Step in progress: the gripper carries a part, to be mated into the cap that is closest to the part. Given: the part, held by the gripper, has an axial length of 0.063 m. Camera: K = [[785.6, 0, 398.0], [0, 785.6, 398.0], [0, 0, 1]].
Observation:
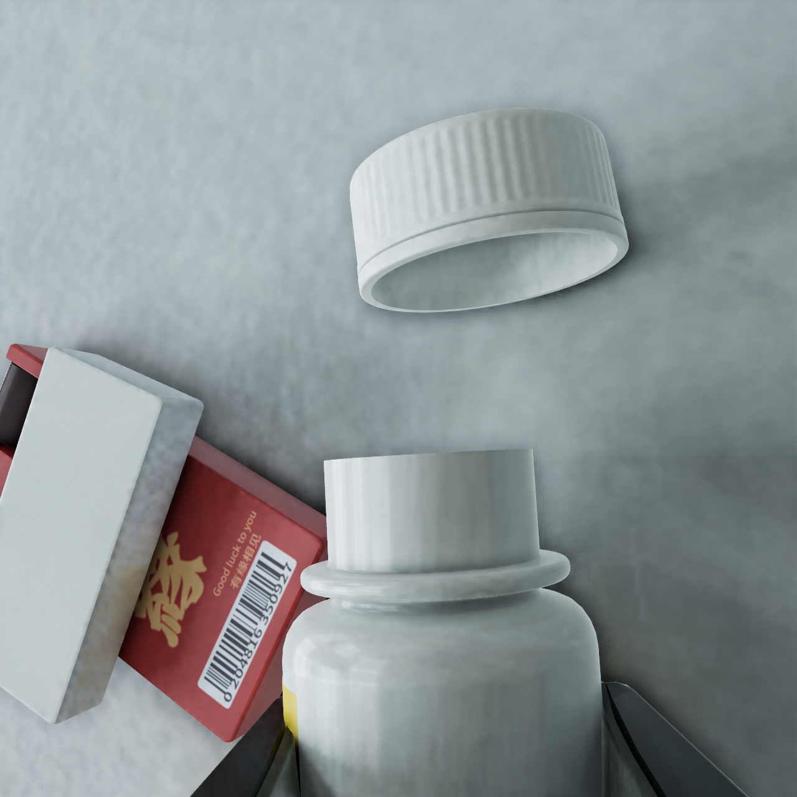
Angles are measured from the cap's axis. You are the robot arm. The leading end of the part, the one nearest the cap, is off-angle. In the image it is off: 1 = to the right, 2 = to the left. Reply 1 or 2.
1
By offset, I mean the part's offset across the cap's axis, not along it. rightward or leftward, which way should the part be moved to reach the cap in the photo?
rightward
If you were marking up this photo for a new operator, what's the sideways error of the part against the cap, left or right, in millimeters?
Left, 11 mm
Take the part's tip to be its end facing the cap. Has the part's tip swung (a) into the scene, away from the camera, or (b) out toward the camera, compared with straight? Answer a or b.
b
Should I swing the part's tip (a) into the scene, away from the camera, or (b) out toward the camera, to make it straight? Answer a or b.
a
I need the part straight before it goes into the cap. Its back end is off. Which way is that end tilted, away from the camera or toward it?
Away from the camera.
